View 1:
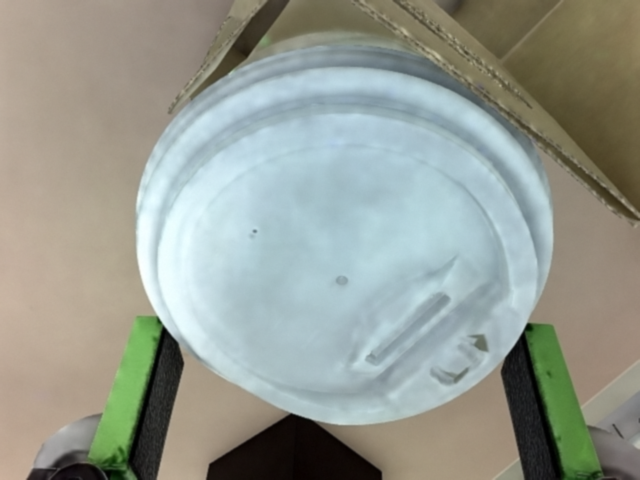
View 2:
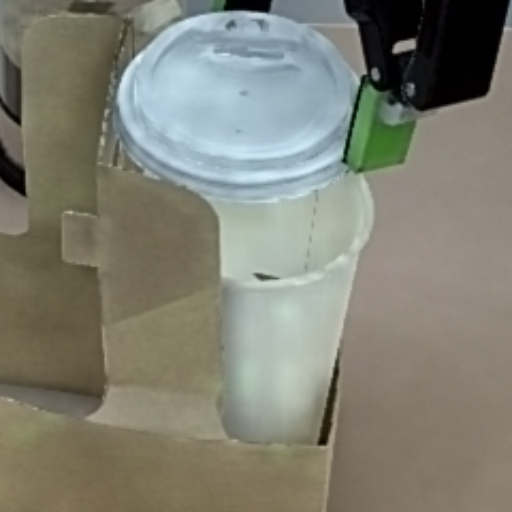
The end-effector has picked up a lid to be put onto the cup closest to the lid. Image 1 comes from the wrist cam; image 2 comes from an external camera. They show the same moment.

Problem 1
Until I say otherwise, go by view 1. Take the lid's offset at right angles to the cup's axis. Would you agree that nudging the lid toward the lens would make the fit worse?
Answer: Yes
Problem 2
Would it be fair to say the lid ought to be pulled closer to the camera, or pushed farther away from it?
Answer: pushed
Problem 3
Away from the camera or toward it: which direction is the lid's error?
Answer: Toward the camera.
